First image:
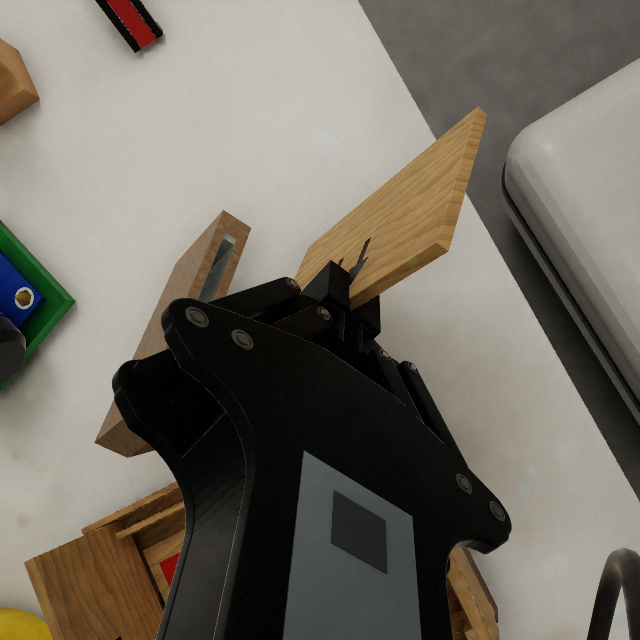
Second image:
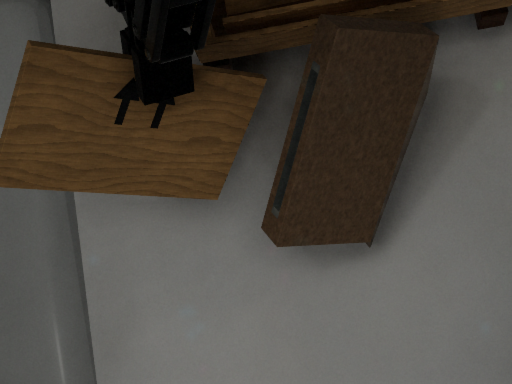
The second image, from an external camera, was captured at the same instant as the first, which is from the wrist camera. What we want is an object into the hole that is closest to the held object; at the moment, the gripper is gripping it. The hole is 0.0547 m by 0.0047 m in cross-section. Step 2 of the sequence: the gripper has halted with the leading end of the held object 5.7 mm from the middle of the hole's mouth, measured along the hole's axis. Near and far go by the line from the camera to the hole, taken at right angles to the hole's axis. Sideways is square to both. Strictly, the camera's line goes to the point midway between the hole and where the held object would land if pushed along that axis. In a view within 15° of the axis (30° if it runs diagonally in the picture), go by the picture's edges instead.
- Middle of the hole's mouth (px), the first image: (206, 297)
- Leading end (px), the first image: (289, 301)
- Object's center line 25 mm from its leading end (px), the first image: (326, 274)
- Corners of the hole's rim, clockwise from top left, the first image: (223, 237), (234, 244), (187, 366), (173, 359)
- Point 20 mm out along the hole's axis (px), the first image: (234, 270)
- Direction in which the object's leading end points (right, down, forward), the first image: [-0.53, 0.34, 0.77]
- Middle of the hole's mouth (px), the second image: (294, 142)
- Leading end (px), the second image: (239, 139)
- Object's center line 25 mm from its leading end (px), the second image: (181, 133)
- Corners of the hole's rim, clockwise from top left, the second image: (311, 68), (318, 73), (279, 212), (273, 205)
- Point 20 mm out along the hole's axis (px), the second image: (245, 141)
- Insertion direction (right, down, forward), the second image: [0.87, -0.02, 0.49]
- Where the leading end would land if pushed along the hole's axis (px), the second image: (252, 139)
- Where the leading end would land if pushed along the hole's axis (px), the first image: (280, 308)
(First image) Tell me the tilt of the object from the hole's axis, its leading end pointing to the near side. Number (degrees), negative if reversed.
-5.8
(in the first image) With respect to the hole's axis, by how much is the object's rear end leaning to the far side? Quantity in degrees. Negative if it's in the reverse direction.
-5.8
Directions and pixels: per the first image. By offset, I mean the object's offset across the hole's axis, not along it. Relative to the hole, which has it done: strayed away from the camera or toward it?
away
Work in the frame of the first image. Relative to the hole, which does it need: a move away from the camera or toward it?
toward
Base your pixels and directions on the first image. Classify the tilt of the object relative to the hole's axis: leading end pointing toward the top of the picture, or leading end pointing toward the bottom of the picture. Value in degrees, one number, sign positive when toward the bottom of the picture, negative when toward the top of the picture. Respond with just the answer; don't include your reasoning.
-0.8
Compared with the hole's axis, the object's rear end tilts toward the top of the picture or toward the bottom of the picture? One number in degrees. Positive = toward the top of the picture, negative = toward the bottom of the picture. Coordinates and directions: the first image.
-0.8
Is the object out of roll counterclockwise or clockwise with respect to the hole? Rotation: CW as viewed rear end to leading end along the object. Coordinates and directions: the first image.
Clockwise
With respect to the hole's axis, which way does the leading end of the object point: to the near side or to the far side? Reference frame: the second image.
Far side
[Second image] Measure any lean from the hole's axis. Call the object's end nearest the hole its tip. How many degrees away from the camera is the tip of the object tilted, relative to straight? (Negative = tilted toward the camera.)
4.0°
